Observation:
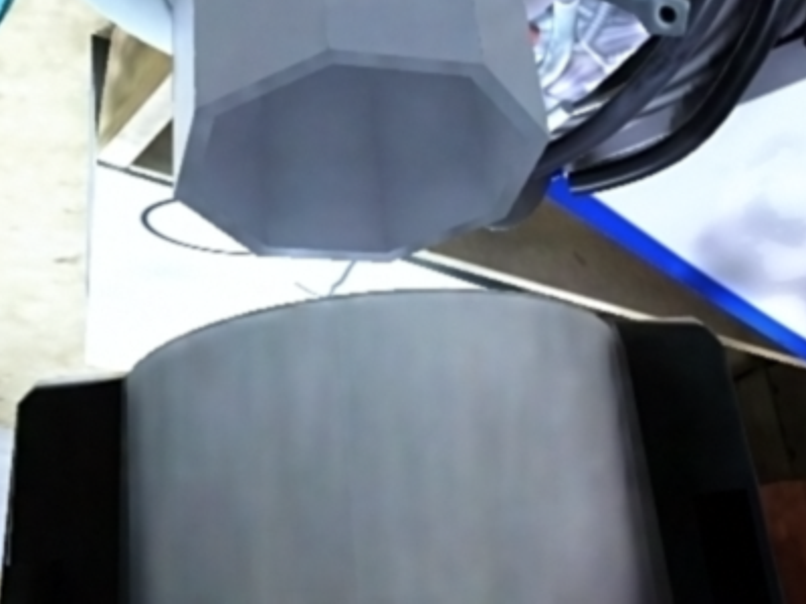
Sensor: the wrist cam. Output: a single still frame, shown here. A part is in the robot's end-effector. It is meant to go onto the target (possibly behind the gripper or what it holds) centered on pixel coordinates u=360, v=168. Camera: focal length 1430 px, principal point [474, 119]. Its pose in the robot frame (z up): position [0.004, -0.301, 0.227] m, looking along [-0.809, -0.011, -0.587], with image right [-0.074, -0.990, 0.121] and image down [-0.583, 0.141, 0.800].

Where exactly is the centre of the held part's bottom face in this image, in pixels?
[373, 372]

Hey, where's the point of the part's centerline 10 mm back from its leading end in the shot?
[386, 525]

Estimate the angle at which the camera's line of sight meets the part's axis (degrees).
73°

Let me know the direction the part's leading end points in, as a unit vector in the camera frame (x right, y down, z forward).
[-0.11, -0.89, 0.44]

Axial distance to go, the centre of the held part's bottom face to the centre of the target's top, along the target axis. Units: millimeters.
15 mm

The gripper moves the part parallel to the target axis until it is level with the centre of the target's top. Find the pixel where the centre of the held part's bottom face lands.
[357, 185]

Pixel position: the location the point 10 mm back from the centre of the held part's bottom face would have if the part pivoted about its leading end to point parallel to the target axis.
[386, 517]

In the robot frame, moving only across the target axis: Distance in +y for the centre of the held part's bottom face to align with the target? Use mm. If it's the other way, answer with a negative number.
-1

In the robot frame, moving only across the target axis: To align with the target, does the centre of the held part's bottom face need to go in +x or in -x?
+x

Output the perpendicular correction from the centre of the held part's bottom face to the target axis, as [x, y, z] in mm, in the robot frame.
[2.1, -0.6, 0.0]

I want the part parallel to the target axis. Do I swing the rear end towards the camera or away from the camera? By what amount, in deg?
Towards, 10°

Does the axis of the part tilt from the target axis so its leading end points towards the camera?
Yes

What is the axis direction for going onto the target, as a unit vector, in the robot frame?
[0.00, 0.00, -1.00]

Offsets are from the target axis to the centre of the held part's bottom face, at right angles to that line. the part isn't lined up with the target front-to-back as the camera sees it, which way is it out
back, away from the camera

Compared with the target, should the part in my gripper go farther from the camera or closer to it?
It should go closer to the camera.
